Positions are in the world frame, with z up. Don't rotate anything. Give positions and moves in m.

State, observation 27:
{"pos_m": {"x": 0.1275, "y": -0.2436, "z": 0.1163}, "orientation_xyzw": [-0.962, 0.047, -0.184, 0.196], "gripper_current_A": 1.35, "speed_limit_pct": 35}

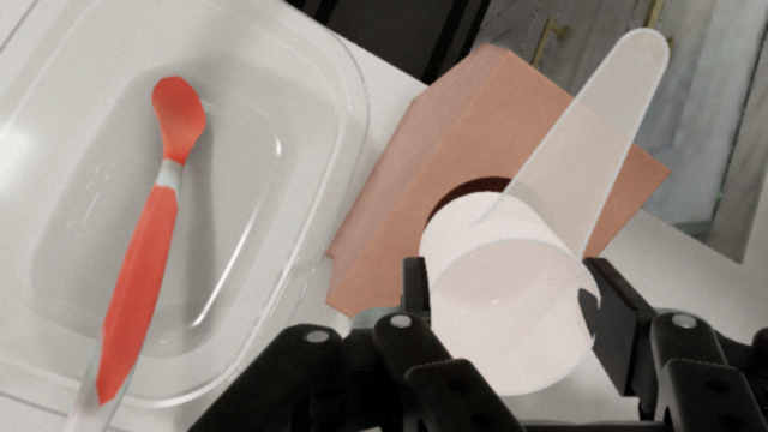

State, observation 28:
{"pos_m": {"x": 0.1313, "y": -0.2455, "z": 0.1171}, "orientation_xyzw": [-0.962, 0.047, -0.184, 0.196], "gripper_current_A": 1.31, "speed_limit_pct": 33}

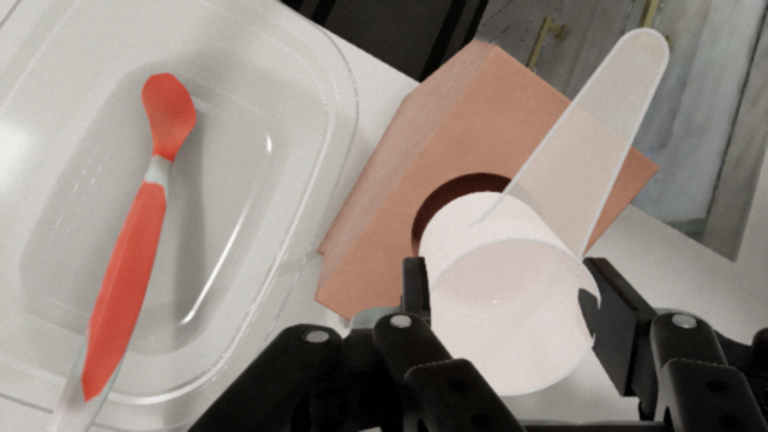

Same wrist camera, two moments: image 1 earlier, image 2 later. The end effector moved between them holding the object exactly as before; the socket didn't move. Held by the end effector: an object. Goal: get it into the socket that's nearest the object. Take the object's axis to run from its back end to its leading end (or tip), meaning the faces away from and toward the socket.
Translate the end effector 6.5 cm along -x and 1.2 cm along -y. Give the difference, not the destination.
{"x": -0.0650, "y": -0.0120, "z": 0.0000}
